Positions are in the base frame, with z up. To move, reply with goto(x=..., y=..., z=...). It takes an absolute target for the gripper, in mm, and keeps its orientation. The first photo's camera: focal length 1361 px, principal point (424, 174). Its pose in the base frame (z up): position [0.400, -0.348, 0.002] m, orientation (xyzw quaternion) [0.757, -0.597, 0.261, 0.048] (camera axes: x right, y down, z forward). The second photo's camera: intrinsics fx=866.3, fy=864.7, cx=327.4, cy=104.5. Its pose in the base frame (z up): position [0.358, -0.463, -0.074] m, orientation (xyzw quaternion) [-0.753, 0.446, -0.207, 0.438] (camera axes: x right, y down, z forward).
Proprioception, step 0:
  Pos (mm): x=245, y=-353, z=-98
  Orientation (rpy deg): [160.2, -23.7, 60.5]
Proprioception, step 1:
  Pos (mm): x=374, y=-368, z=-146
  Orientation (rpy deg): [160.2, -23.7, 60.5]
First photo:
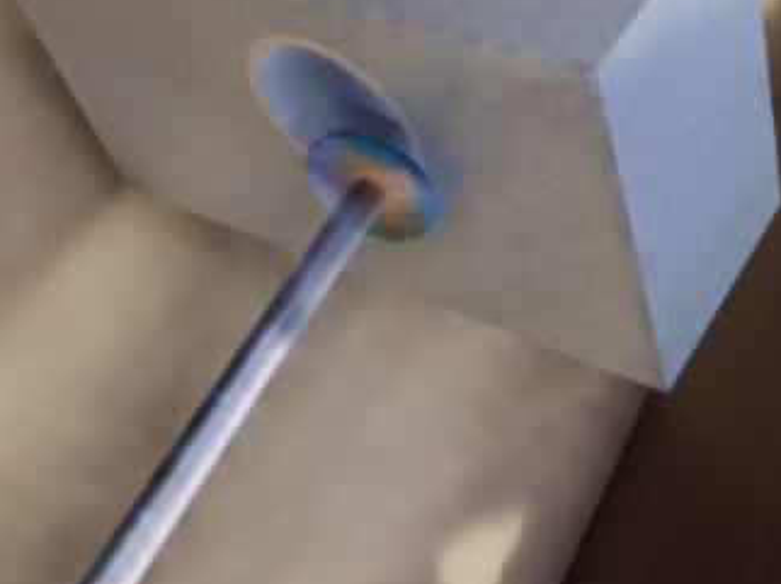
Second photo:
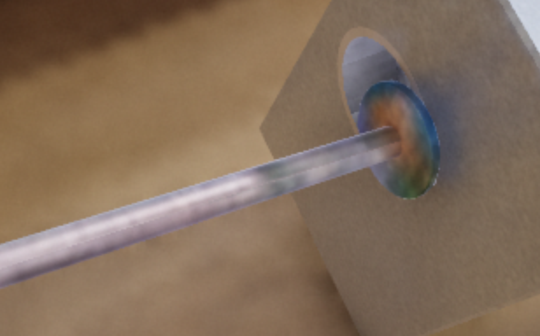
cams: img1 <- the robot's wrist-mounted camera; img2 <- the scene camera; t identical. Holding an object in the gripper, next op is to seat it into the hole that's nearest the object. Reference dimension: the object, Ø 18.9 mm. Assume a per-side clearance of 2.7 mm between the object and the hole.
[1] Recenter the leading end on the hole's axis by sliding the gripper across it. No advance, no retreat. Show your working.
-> Now at x=374, y=-368, z=-146
Move by x=4, y=8, z=0
x: 374 + 4 = 378
y: -368 + 8 = -360
z: -146 + 0 = -146
Answer: goto(x=378, y=-360, z=-146)

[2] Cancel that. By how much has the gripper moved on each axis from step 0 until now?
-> x=129, y=-15, z=-48
